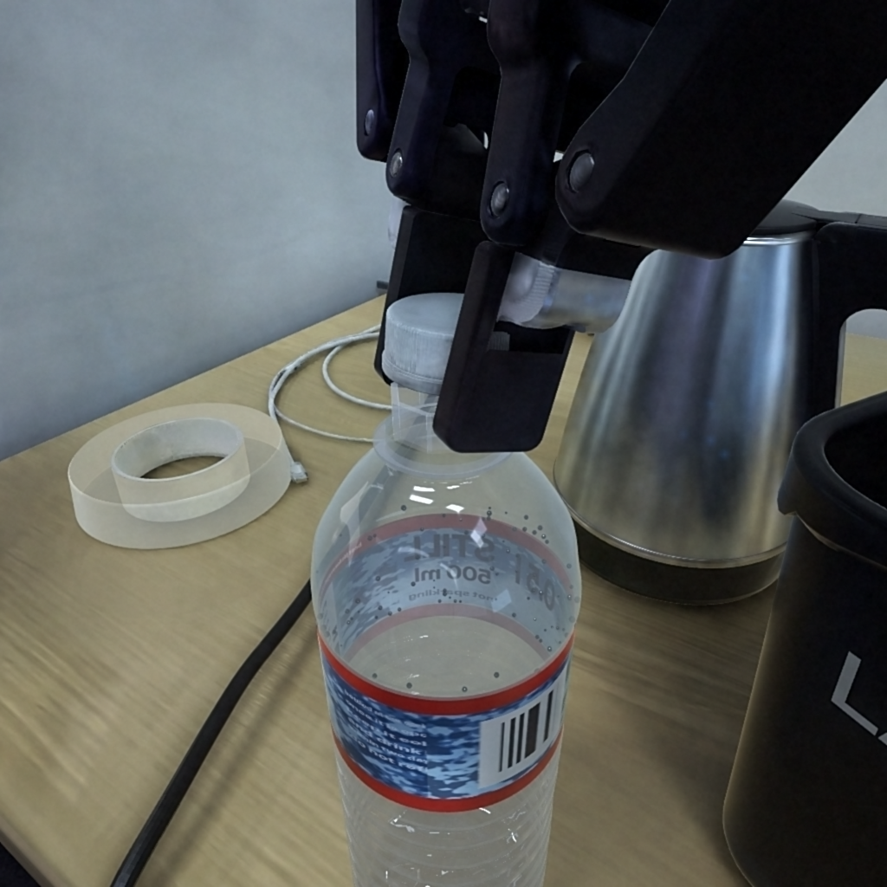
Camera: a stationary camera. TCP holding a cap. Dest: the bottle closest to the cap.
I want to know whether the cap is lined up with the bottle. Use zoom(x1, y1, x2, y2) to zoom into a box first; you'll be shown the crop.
zoom(300, 240, 550, 490)
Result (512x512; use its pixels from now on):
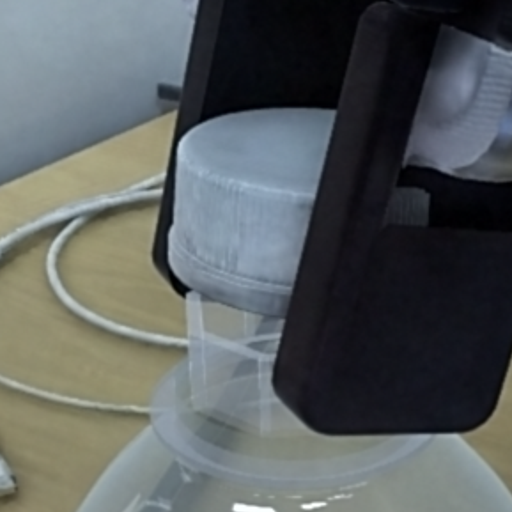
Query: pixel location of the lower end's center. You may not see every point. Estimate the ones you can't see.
[311, 263]
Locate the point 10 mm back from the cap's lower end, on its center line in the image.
[318, 167]
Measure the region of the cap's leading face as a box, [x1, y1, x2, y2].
[169, 213, 453, 322]
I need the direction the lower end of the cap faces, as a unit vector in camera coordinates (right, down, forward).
[-0.06, 0.88, 0.48]
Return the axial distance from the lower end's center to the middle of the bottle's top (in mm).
3.7
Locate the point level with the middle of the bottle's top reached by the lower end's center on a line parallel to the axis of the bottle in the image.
[311, 296]
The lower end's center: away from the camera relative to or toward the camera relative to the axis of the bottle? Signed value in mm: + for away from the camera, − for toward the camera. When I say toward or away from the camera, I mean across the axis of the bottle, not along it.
2.5
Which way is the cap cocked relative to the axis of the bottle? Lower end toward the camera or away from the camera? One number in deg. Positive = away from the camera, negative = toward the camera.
-2.0
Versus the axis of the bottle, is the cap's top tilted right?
Yes
